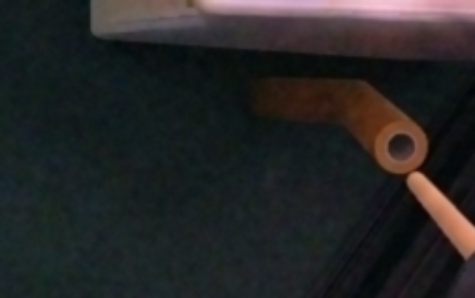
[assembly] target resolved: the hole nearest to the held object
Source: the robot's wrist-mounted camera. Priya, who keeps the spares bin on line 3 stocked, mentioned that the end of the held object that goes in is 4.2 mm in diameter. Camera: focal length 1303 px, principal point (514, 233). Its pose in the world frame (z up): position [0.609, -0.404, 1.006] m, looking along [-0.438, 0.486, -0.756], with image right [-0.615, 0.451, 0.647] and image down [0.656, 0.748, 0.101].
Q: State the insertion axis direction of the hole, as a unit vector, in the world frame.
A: [-0.40, 0.13, -0.91]
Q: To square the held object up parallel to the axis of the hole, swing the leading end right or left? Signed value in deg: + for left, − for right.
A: 1
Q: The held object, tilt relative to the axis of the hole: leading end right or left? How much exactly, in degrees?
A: Right, 1 degree
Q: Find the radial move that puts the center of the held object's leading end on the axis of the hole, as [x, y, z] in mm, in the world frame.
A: [-1.9, -3.9, 0.3]
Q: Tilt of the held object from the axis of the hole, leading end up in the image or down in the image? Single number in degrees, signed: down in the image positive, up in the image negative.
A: 0
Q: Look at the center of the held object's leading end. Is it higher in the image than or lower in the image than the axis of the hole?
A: Lower
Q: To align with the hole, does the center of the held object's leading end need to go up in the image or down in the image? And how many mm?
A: Up, 4.3 mm
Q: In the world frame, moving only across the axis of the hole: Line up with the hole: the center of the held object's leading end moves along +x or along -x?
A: -x
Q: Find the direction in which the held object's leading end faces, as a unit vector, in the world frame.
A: [-0.41, 0.13, -0.90]
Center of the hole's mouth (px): (401, 147)
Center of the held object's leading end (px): (415, 180)
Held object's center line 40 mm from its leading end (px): (463, 235)
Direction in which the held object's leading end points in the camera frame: [-0.27, -0.26, 0.93]
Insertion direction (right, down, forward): [-0.28, -0.26, 0.92]
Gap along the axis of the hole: 10.5 mm
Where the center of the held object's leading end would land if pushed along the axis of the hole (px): (403, 168)
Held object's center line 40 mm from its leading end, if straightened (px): (467, 234)
